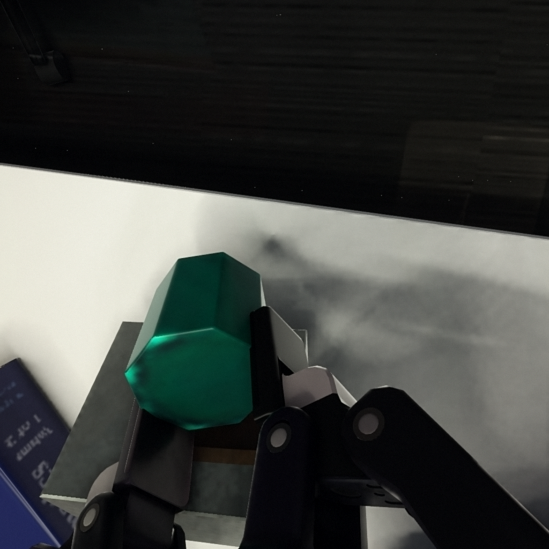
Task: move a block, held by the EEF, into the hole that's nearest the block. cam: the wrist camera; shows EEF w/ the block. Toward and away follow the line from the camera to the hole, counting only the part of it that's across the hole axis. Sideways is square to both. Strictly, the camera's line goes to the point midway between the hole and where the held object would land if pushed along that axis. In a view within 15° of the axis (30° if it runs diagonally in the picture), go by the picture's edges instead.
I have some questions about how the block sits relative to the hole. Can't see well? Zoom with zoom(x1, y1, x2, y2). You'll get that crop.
zoom(100, 200, 370, 470)
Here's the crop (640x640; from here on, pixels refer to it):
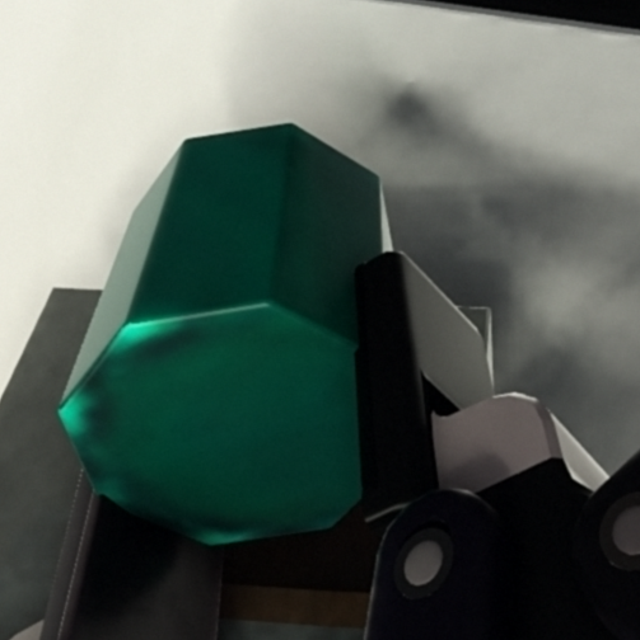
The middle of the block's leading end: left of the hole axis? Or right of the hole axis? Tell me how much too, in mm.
Left, 1.0 mm
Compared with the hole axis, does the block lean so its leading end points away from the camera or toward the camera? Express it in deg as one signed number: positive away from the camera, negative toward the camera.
-13
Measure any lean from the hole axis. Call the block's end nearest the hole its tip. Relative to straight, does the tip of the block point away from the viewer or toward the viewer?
toward
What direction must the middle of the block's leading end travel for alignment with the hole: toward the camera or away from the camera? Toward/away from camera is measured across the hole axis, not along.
Away
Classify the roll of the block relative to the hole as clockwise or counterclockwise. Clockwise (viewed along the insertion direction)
Counterclockwise
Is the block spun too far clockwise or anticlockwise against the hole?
anticlockwise
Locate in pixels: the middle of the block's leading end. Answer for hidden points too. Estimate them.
[281, 419]
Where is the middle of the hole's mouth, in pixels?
[300, 451]
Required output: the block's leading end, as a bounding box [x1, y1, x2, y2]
[198, 317, 346, 548]
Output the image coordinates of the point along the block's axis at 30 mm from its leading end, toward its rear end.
[231, 258]
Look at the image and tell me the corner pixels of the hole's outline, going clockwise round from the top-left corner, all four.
[216, 332], [439, 344], [409, 601], [140, 575]
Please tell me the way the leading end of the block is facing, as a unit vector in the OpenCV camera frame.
[0.13, 0.83, 0.55]
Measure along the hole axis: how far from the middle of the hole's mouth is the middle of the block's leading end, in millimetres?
13.8 mm
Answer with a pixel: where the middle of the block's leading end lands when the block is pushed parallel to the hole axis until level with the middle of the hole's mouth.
[297, 463]
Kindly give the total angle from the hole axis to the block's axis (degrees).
13 degrees
